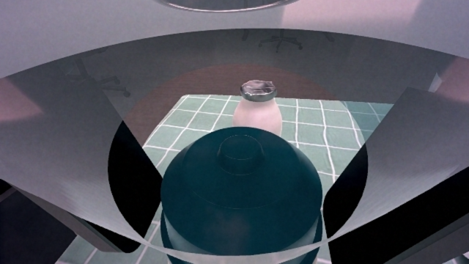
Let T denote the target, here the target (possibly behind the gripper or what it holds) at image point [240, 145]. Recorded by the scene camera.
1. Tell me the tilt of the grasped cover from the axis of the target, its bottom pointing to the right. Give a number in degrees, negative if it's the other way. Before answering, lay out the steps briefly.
Bottom at (235, 128)
20 mm back along its center line: (231, 22)
If it were straight, that would be at (233, 14)
The difference has a component of 1.1 px to the left
At about 7.35 px/mm, that's 1.1 / 7.35 = 0.1 mm
Its top leans asin(0.1 / 20) = 0° that way
So: 0

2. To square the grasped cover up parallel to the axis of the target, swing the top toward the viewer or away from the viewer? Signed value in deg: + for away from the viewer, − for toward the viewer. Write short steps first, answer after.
If it were straight, the grasped cover would be seen about 55° from end-on
It's seen about 43° from end-on
Its top leans 55 - 43 = 12° toward the viewer, so its bottom points away from the viewer
So: 12

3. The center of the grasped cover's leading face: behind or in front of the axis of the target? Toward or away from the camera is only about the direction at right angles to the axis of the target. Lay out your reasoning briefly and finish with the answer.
Bottom at (235, 128), target at (240, 145)
Gap along the axis ≈ 9.7 mm
Pushed straight on, it lands at (236, 164)
Its miss has a component of 18.2 px toward the viewer
Scale that way ≈ 2.86 px/mm
Offset = 18.2 / 2.86 = 6.4 mm
So: In front

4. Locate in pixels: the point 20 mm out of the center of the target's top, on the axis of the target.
(239, 65)

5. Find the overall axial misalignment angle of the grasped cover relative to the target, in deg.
12°
